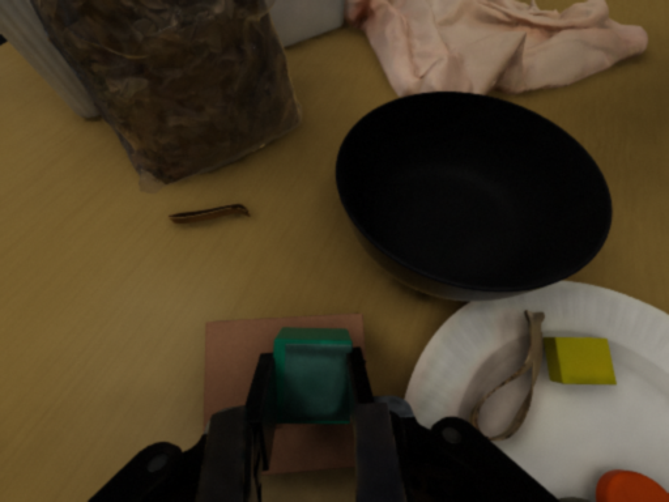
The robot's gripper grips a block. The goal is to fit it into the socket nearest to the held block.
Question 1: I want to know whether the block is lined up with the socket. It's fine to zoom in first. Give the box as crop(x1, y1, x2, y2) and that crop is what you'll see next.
crop(190, 250, 420, 480)
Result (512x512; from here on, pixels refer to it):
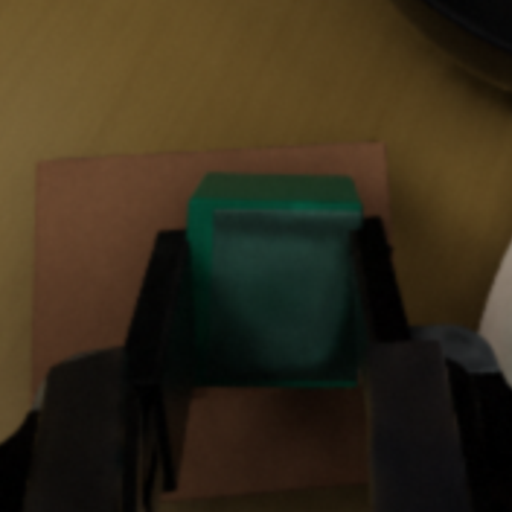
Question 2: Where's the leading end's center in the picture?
(276, 251)
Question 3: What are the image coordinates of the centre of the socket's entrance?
(265, 305)
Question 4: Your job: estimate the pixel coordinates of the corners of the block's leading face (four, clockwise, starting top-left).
(204, 171), (352, 175), (347, 331), (198, 329)
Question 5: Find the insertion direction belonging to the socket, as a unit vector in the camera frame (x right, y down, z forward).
[-0.06, 0.19, 0.98]
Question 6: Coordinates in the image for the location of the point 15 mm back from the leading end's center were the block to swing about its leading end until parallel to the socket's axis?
(276, 264)
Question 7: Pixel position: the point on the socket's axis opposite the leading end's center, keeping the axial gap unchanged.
(264, 316)
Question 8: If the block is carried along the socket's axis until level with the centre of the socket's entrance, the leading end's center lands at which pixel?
(276, 244)
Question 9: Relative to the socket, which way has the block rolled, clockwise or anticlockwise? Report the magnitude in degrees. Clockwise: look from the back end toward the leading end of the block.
5° clockwise
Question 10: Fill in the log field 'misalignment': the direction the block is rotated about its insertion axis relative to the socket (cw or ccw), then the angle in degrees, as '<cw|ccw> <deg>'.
cw 5
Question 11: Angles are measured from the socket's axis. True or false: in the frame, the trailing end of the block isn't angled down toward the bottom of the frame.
False
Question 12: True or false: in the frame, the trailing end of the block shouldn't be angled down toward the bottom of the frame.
True
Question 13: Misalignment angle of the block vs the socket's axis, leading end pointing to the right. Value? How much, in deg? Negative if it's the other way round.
+1
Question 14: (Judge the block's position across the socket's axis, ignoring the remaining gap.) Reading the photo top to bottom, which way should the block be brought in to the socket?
Toward the bottom
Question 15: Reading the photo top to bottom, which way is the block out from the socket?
Toward the top
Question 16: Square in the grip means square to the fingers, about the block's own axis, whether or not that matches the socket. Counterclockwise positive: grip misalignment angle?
-6°
